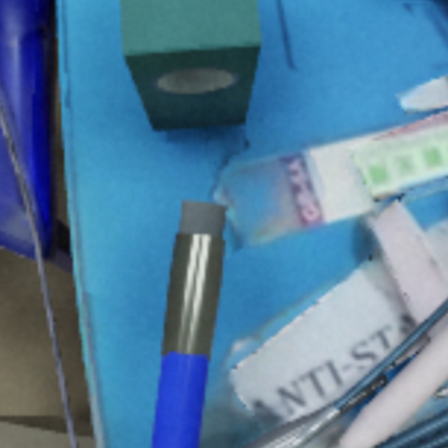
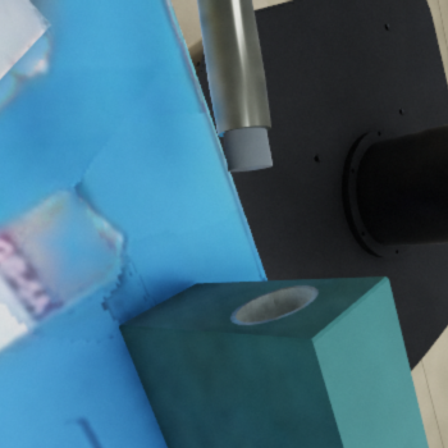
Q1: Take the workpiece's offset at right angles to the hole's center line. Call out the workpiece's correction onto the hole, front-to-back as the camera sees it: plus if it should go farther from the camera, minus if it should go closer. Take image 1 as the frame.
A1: +4 mm
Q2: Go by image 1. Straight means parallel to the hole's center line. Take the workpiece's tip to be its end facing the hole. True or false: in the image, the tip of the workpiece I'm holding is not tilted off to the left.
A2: True
